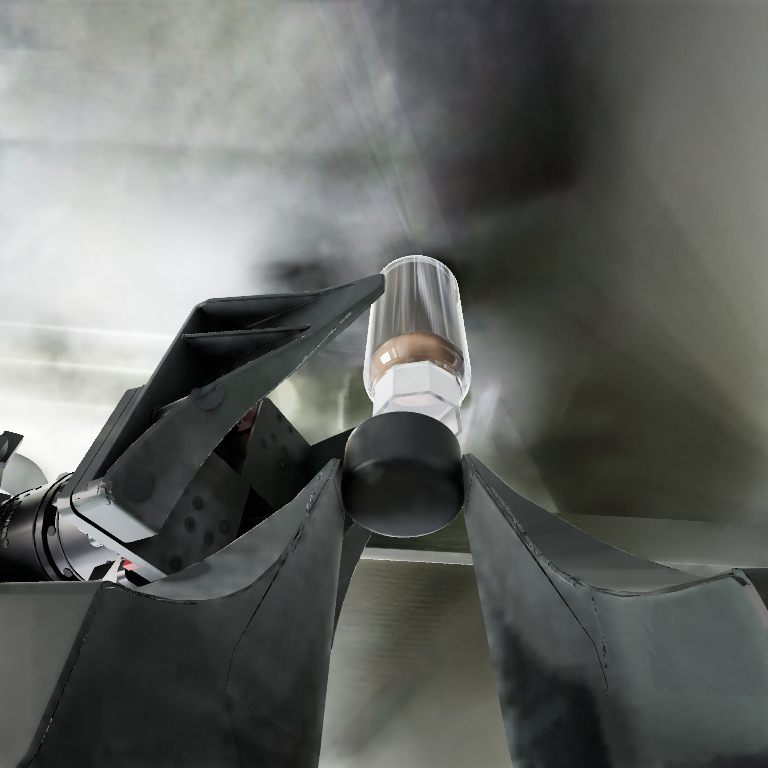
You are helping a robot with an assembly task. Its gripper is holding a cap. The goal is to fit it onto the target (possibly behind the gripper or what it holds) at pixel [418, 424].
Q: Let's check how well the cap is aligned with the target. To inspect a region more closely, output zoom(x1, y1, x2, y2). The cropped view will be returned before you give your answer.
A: zoom(350, 310, 560, 520)
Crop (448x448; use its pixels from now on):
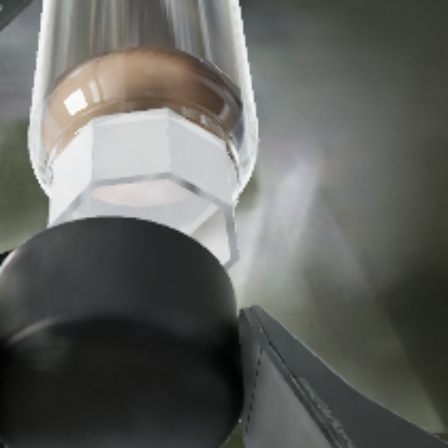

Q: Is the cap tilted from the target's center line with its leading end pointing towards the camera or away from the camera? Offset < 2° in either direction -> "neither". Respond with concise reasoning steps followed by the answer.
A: If it were straight, the cap would be seen about 49° from end-on
It's seen about 46° from end-on
Its back end leans 49 - 46 = 3° towards the camera, so its leading end points away from the camera
Answer: Away

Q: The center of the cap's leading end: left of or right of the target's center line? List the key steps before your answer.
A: Leading end at (112, 307), target at (145, 244)
Gap along the axis ≈ 13.4 mm
Pushed straight on, it lands at (113, 243)
Its miss has a component of 32.0 px left
Scale that way ≈ 6.27 px/mm
Offset = 32.0 / 6.27 = 5.1 mm
Answer: Left

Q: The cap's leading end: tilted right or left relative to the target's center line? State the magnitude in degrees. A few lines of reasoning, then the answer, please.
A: Leading end at (112, 307)
10 mm back along its center line: (111, 357)
If it were straight, that would be at (111, 360)
The difference has a component of 0.3 px left
At about 7.02 px/mm, that's 0.3 / 7.02 = 0.0 mm
Its back end leans asin(0.0 / 10) = 0° that way
Answer: 0°
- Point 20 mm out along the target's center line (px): (147, 343)
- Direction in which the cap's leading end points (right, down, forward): [0.05, -0.61, 0.79]
